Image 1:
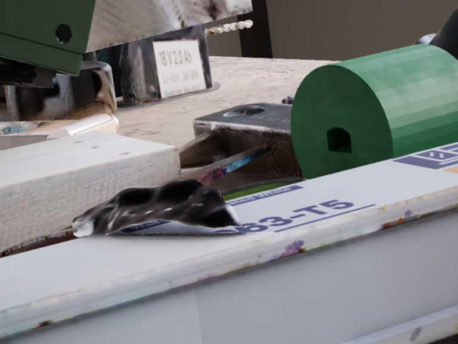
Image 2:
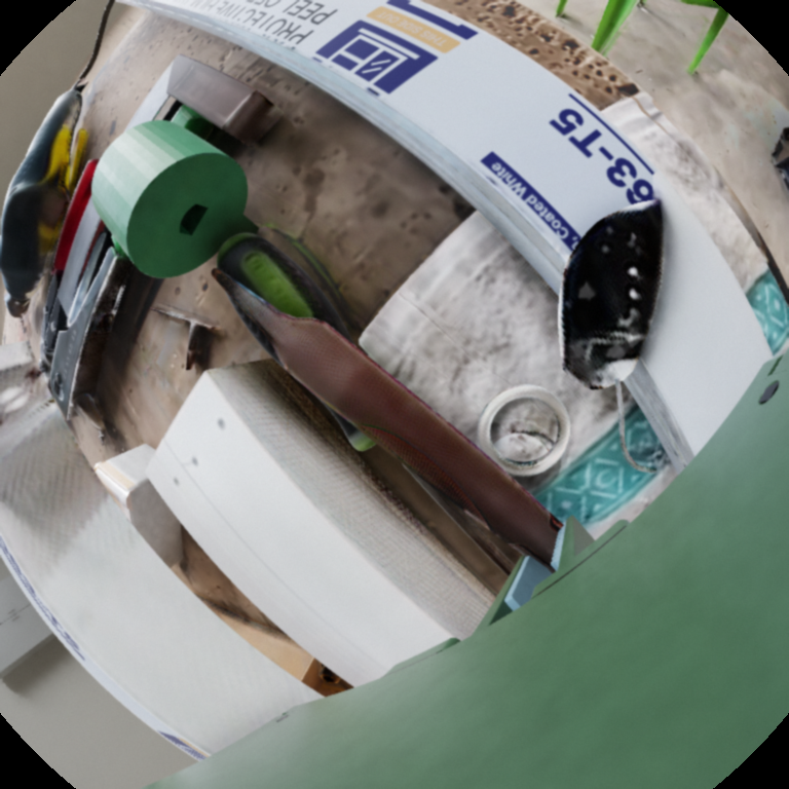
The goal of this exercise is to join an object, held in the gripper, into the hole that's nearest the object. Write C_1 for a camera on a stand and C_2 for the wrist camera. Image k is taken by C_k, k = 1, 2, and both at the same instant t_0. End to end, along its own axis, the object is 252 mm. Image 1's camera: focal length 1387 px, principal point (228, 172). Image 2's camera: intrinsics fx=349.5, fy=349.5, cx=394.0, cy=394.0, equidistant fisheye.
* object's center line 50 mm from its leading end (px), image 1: (167, 191)
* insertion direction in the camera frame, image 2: [-0.74, -0.67, 0.04]
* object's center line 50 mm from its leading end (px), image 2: (309, 354)
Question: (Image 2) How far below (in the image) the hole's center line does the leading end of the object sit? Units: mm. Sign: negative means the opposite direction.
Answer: 8
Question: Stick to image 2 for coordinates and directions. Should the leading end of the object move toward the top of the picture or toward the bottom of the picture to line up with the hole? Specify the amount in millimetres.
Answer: up, 8 mm
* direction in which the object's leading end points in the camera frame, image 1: [0.76, -0.34, 0.55]
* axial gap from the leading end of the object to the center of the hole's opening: 29 mm
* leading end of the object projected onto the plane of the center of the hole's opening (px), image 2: (177, 234)
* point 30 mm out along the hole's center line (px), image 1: (280, 155)
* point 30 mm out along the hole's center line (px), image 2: (230, 255)
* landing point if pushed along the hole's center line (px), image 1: (325, 131)
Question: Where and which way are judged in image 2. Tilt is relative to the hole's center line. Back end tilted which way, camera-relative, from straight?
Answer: Away from the camera.
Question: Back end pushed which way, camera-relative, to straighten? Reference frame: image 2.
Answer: Toward the camera.
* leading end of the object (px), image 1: (269, 146)
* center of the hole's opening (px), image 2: (191, 219)
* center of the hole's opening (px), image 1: (338, 139)
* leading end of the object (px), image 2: (213, 270)
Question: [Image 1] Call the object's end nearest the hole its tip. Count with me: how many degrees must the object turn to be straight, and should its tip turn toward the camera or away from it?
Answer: 2 degrees, away from the camera.
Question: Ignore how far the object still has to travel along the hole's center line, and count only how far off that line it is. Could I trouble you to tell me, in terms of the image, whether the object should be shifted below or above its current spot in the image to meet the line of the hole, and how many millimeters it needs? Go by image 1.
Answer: Below, 5 mm
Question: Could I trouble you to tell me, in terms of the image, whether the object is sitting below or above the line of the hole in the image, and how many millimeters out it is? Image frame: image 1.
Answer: Above, 5 mm
